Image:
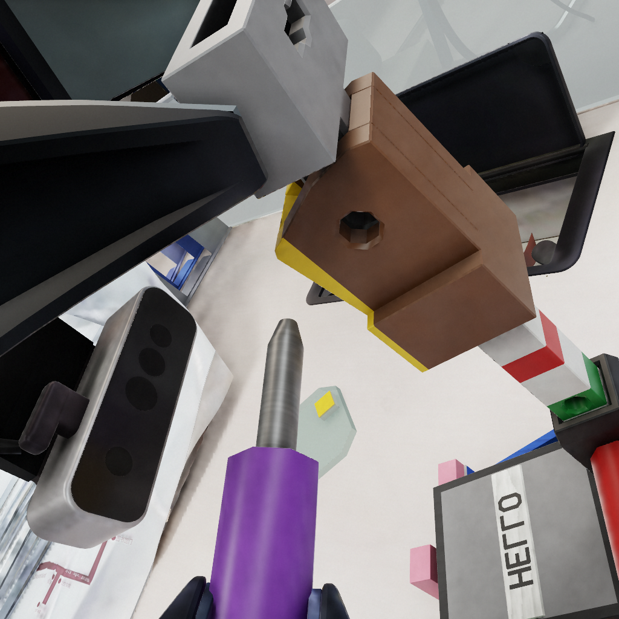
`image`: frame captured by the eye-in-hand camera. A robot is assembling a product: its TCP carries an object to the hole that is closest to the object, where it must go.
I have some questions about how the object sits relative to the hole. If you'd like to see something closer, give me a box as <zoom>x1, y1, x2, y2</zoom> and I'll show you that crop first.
<zoom>70, 140, 430, 500</zoom>
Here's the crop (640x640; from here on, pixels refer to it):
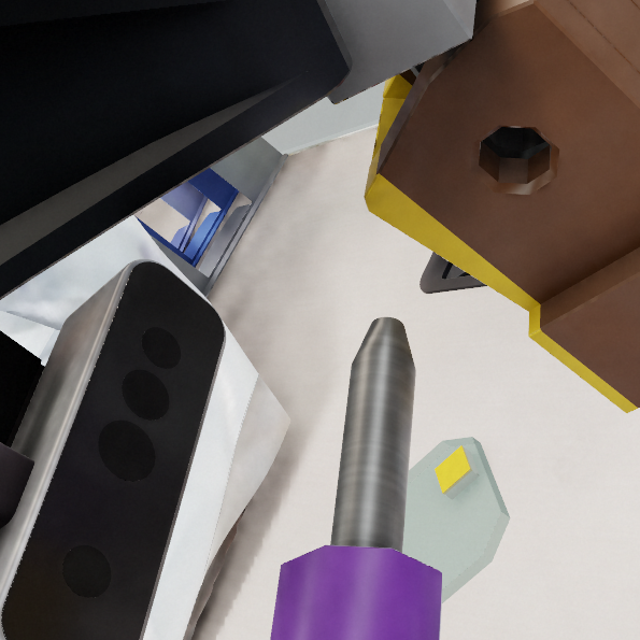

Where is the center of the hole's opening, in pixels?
(514, 160)

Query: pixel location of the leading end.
(387, 324)

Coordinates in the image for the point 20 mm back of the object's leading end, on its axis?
(372, 486)

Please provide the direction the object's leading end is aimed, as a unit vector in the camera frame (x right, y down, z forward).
[0.06, -0.79, 0.60]

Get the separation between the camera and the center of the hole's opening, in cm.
12.3 cm

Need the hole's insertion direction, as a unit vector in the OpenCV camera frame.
[0.08, -0.72, 0.69]

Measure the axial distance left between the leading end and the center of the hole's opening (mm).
8 mm

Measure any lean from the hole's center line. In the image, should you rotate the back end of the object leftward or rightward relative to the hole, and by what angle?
Leftward, 2°

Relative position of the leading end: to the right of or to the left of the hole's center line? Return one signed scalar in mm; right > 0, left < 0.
-12

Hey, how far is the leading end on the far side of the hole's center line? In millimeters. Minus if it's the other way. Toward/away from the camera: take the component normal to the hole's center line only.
18

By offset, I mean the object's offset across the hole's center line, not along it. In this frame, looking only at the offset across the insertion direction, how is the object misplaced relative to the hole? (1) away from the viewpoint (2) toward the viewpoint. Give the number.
1

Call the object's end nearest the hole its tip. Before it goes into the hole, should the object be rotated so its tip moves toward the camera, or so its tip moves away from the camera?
It should be rotated so its tip moves away from the camera.

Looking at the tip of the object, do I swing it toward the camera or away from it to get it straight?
Away
